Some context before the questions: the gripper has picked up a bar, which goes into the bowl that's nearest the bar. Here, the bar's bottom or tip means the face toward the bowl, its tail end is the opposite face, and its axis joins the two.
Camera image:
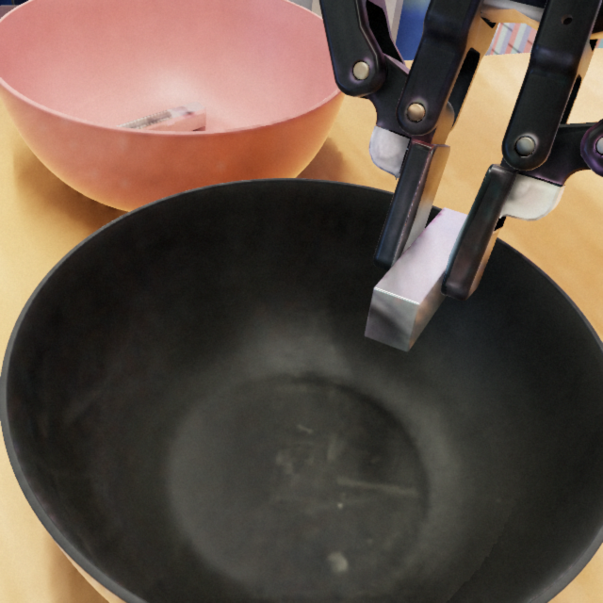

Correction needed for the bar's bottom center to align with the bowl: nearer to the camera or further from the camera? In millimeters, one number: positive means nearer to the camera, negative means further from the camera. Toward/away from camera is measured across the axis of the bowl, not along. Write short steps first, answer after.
Bottom at (421, 295), bowl at (321, 345)
Gap along the axis ≈ 3.9 mm
Pushed straight in, it lands at (419, 305)
Its miss has a component of 60.9 px further from the camera
Scale that way ≈ 2.34 px/mm
Offset = 60.9 / 2.34 = 26.0 mm
Answer: 26.0
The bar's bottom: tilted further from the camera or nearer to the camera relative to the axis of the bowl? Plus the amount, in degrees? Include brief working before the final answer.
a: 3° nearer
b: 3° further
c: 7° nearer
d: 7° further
If it were straight, the bar would be seen about 50° from end-on
It's seen about 57° from end-on
Its tail end leans 57 - 50 = 7° further from the camera, so its bottom points nearer to the camera
Answer: c
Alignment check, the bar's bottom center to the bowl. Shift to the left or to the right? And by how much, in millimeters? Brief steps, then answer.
Bottom at (421, 295), bowl at (321, 345)
Gap along the axis ≈ 3.9 mm
Pushed straight in, it lands at (419, 305)
Its miss has a component of 86.1 px to the right
Scale that way ≈ 3.42 px/mm
Offset = 86.1 / 3.42 = 25.2 mm
Answer: left, 25.2 mm
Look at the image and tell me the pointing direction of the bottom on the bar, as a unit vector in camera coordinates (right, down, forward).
[-0.10, 0.81, 0.57]
